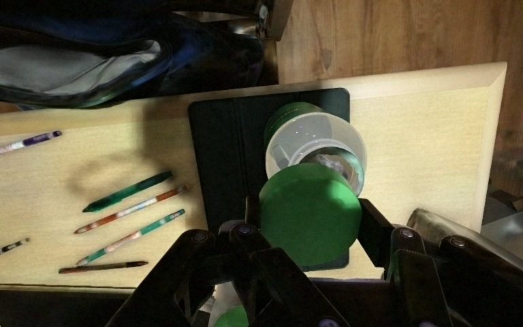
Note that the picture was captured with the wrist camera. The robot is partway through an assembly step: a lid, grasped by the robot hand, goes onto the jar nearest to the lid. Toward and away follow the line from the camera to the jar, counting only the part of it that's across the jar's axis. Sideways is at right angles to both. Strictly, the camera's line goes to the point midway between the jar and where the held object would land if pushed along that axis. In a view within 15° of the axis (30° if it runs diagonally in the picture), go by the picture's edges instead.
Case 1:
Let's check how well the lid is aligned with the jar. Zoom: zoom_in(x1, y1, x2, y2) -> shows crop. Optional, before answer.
zoom_in(200, 50, 430, 280)
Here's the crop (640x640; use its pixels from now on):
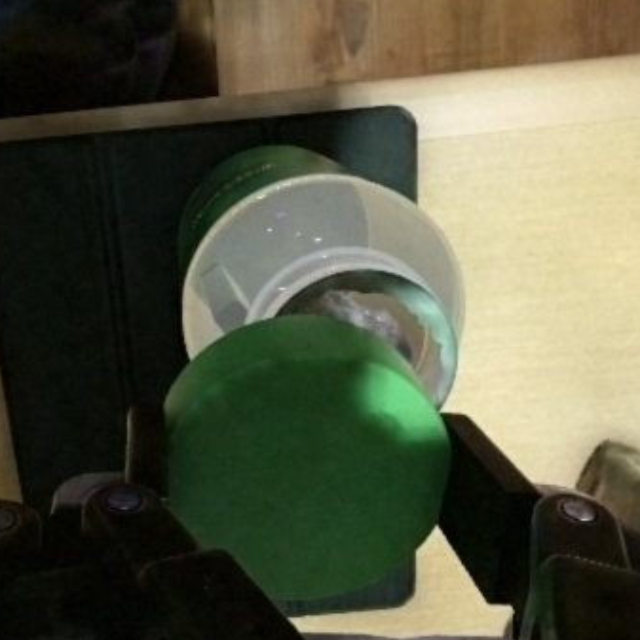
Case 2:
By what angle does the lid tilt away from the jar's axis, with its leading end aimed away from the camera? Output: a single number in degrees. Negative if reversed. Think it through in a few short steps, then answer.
Leading end at (292, 438)
10 mm back along its center line: (300, 463)
If it were straight, that would be at (300, 460)
The difference has a component of 2.9 px farther from the camera
At about 4.23 px/mm, that's 2.9 / 4.23 = 0.7 mm
Its rear end leans asin(0.7 / 10) = 4° that way, so its leading end points closer to the camera
Answer: -4
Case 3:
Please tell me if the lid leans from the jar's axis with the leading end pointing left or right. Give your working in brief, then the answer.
Leading end at (292, 438)
10 mm back along its center line: (300, 463)
If it were straight, that would be at (300, 460)
The difference has a component of 1.9 px left
At about 4.74 px/mm, that's 1.9 / 4.74 = 0.4 mm
Its rear end leans asin(0.4 / 10) = 2° that way, so its leading end points right
Answer: Right
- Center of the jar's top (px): (357, 368)
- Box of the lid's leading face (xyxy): [157, 314, 428, 548]
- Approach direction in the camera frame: [-0.01, -0.30, 0.95]
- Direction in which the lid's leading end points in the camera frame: [-0.01, -0.38, 0.93]
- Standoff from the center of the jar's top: 16.5 mm
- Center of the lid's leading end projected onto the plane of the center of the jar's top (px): (281, 408)
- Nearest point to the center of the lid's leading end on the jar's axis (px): (376, 395)
